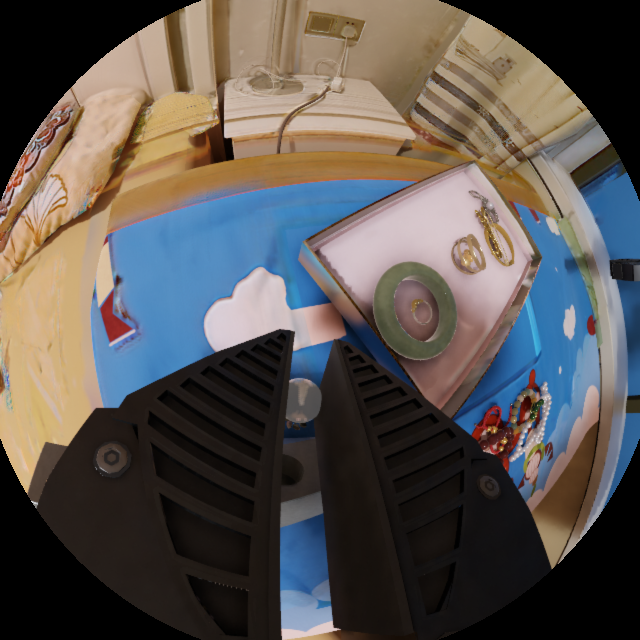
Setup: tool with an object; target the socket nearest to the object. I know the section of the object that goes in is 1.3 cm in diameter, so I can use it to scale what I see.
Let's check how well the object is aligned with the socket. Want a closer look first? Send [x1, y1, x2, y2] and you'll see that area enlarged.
[180, 330, 370, 520]
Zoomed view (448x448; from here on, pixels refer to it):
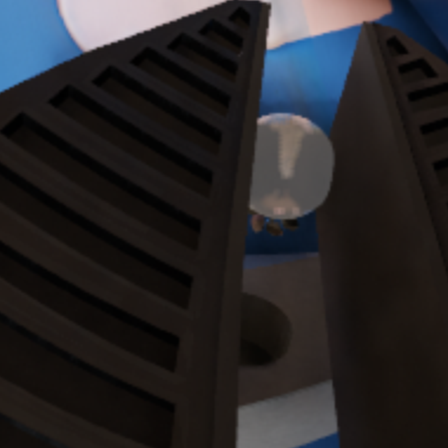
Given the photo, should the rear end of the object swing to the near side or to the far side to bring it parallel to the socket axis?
far side
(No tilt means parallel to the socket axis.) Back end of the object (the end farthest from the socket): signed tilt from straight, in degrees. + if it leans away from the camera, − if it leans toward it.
-19.6°
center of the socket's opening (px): (242, 327)
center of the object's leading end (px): (268, 228)
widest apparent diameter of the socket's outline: 104 px
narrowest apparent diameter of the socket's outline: 72 px
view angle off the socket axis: 42.0 deg
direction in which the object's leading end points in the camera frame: [-0.19, 0.84, 0.50]
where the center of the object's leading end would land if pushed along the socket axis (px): (244, 328)
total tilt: 19.6 deg
